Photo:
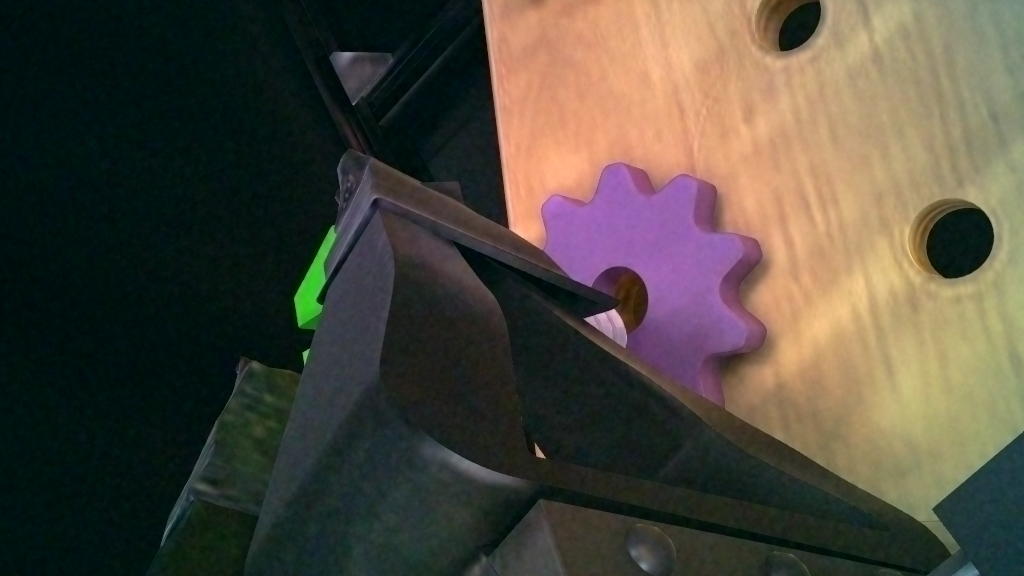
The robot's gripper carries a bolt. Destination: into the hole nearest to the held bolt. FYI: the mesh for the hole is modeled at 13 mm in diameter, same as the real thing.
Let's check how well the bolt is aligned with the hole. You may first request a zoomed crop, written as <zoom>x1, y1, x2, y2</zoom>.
<zoom>470, 220, 730, 480</zoom>
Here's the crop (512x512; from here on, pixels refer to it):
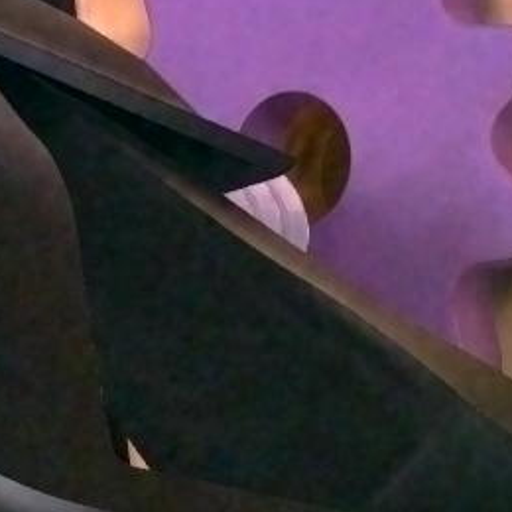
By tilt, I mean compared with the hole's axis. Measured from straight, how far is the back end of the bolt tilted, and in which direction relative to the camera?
6.2°, away from the camera
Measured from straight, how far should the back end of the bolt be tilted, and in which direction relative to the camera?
6.2°, toward the camera
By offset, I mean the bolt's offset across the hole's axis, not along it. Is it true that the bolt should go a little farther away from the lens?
Yes
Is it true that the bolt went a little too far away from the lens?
No
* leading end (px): (271, 226)
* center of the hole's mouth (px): (289, 159)
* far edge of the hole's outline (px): (231, 156)
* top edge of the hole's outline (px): (294, 91)
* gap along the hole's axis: 5.2 mm
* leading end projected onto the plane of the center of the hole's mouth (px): (299, 227)
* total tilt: 6.3 degrees
